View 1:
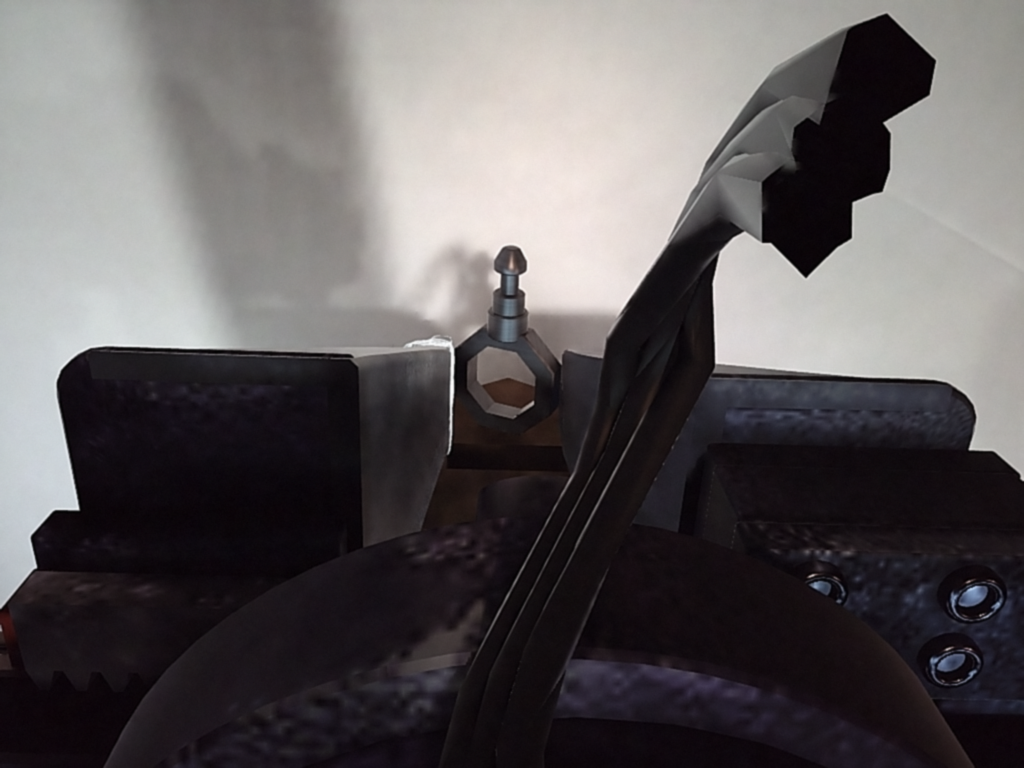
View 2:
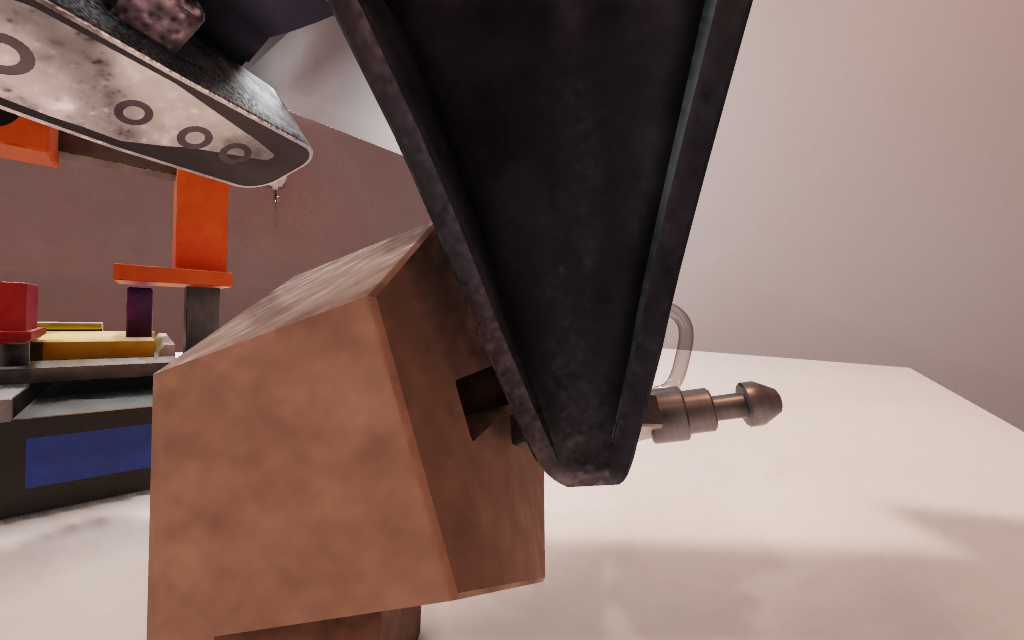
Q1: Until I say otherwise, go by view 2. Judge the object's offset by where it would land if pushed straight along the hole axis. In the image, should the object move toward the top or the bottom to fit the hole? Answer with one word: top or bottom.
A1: top

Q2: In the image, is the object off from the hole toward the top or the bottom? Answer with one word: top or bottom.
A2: bottom

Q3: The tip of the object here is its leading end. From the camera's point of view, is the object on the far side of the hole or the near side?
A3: The far side

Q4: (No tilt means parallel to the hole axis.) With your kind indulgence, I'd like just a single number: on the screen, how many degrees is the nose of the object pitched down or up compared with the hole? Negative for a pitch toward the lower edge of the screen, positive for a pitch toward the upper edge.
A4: +6.1°

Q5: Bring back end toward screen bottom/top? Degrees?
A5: Toward screen top, 6.1°

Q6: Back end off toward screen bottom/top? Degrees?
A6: Toward screen bottom, 6.1°
